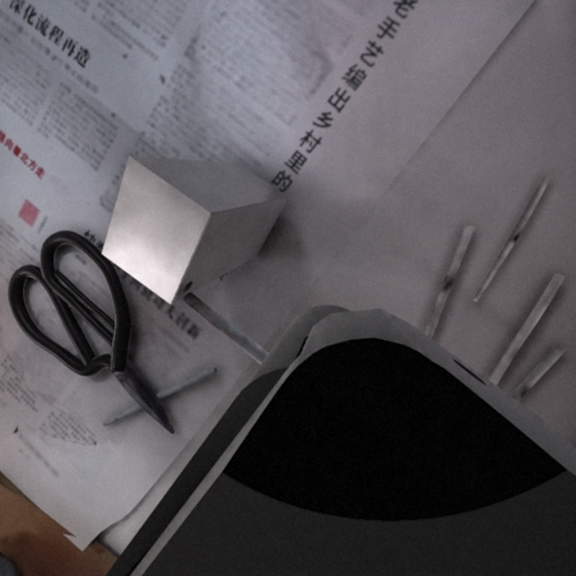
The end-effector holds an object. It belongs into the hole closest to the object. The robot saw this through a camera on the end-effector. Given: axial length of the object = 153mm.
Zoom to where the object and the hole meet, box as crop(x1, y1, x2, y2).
crop(150, 250, 250, 350)
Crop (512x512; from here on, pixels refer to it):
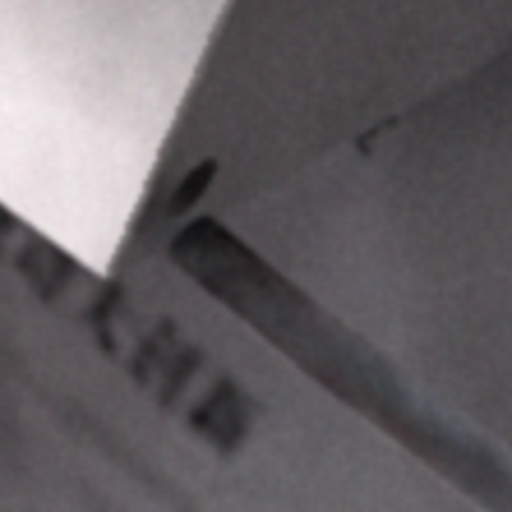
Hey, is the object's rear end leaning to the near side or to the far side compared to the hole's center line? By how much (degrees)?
Near side, 3 degrees
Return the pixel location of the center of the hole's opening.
(192, 188)
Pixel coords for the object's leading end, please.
(187, 236)
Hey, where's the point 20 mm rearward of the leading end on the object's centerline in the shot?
(382, 389)
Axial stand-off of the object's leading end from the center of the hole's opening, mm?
1.3 mm
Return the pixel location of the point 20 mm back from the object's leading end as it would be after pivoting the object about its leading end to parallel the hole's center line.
(389, 383)
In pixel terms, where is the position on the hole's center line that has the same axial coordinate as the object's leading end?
(205, 197)
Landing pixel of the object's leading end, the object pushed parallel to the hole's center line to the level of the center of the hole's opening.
(174, 227)
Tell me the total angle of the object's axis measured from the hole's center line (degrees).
3 degrees
